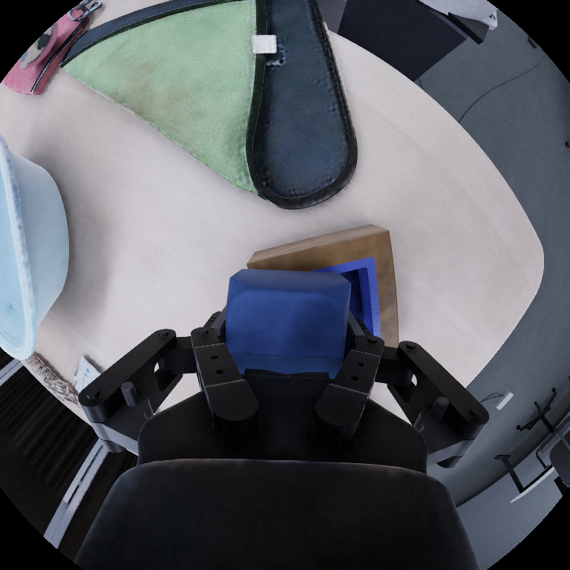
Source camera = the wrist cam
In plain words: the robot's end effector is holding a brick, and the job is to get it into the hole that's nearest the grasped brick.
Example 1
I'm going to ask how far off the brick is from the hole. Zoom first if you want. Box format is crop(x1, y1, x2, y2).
crop(140, 170, 420, 450)
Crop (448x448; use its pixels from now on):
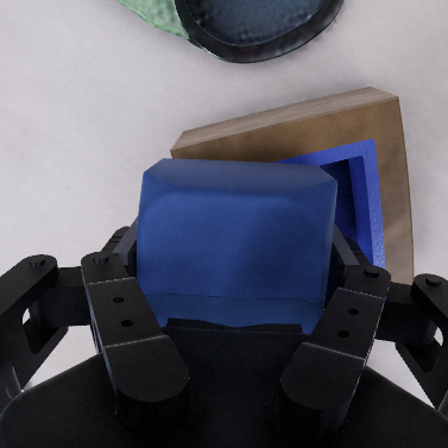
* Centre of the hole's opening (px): [302, 241]
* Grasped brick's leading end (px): [236, 238]
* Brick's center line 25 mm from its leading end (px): [236, 261]
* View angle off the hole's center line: 30 degrees
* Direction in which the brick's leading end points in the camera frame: [0.02, -0.20, 0.98]
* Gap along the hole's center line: 8.0 mm
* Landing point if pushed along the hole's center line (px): [236, 230]

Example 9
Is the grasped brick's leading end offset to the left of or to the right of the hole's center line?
Left

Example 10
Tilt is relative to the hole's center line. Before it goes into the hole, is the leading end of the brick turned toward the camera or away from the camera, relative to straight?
away

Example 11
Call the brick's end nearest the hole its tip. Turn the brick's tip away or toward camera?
toward

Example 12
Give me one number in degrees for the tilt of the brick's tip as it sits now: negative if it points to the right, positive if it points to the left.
+2°

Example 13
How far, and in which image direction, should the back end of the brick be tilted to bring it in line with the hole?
2° to the left

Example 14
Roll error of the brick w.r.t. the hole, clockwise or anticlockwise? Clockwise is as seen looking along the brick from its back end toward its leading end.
Clockwise

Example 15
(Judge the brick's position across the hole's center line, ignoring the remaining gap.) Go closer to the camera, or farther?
Farther.
